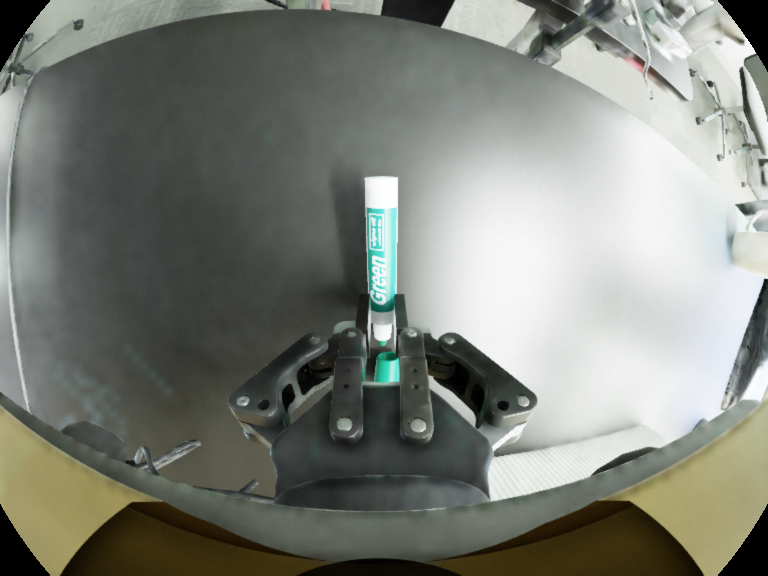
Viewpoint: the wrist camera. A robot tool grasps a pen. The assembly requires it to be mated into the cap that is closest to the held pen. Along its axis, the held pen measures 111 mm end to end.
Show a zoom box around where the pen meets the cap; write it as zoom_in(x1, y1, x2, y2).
zoom_in(320, 260, 420, 360)
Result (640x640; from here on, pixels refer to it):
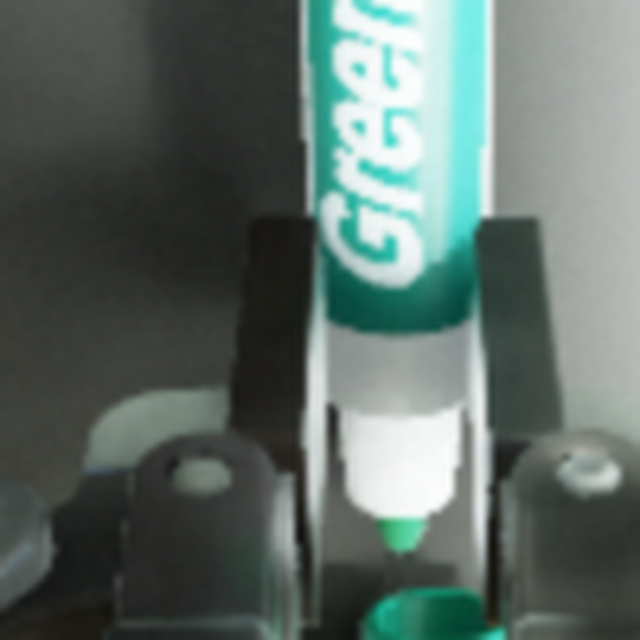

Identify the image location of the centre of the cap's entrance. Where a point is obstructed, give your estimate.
(437, 617)

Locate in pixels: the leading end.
(400, 544)

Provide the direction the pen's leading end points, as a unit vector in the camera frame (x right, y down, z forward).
[0.01, 0.91, 0.41]

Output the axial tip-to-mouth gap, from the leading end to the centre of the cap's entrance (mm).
10.4 mm

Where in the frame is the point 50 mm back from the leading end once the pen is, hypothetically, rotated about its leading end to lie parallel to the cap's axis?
(401, 87)

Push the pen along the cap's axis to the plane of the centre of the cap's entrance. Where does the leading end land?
(400, 630)

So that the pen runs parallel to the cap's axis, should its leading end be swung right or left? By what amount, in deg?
0 degrees

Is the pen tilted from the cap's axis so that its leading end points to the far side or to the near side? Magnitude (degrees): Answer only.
Far side, 12 degrees

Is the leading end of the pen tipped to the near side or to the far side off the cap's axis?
Far side

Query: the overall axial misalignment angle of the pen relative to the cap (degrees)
12 degrees
